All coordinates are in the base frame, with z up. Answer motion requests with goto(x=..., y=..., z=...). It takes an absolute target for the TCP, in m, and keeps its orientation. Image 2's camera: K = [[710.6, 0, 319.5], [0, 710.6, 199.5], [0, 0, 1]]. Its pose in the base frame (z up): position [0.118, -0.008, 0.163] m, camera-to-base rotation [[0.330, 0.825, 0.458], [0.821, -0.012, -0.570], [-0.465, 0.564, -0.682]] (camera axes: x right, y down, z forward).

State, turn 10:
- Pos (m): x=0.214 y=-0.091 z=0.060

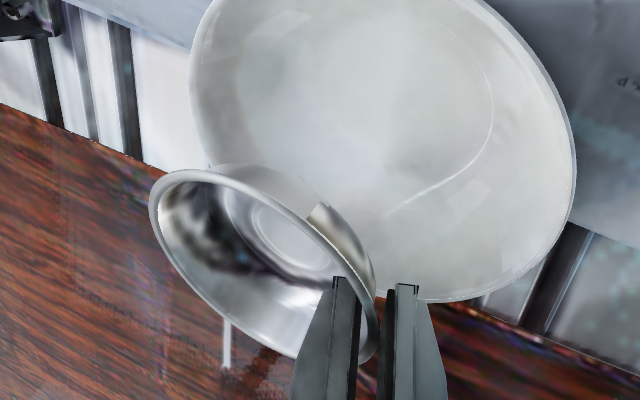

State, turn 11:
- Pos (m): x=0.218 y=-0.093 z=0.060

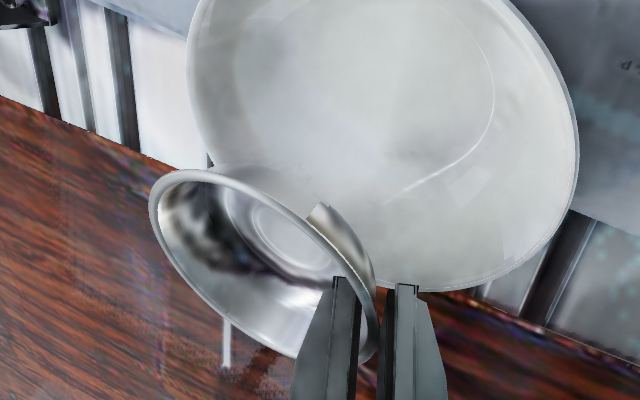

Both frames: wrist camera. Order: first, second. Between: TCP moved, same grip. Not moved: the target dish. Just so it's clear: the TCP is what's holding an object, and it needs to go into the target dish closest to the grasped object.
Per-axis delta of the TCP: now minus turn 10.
x=0.004 y=-0.002 z=0.000
